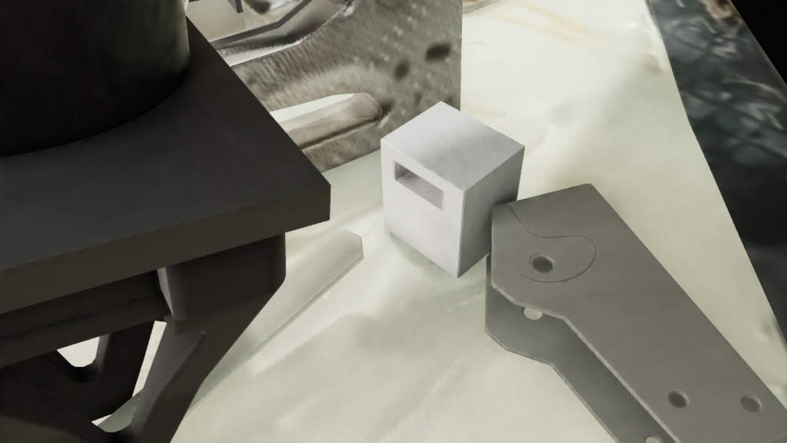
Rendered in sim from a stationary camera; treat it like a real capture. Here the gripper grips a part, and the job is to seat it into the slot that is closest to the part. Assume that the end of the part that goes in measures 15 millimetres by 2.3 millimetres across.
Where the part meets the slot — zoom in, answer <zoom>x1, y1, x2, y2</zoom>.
<zoom>180, 50, 540, 410</zoom>
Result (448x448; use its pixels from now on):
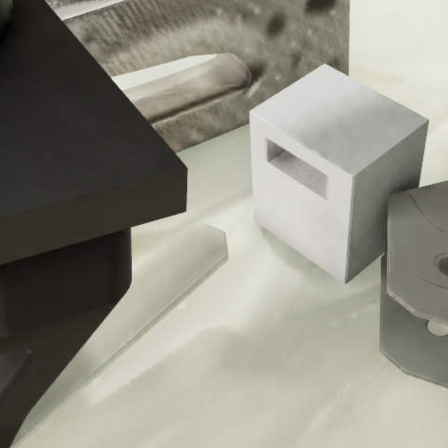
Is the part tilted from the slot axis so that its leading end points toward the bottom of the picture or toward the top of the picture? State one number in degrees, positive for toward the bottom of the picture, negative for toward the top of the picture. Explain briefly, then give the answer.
Leading end at (220, 230)
30 mm back along its center line: (125, 311)
If it were straight, that would be at (122, 300)
The difference has a component of 10.9 px toward the bottom of the picture
At about 4.43 px/mm, that's 10.9 / 4.43 = 2.5 mm
Its back end leans asin(2.5 / 30) = 5° that way, so its leading end points toward the top of the picture
Final answer: -5
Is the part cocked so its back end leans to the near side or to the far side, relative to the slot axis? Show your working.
If it were straight, the part would be seen about 64° from end-on
It's seen about 71° from end-on
Its back end leans 71 - 64 = 7° to the far side, so its leading end points to the near side
Final answer: Far side
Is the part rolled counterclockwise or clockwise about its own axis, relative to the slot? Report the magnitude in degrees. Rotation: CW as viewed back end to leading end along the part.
4° counterclockwise
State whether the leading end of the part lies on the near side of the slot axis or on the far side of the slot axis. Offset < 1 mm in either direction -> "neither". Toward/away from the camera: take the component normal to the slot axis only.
Far side
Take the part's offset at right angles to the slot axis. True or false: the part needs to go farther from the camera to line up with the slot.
False
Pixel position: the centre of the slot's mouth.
(295, 168)
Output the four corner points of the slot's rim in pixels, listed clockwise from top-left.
(267, 138), (326, 175), (325, 198), (267, 161)
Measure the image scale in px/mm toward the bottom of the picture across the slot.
3.9
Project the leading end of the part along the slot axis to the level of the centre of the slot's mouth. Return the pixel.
(295, 176)
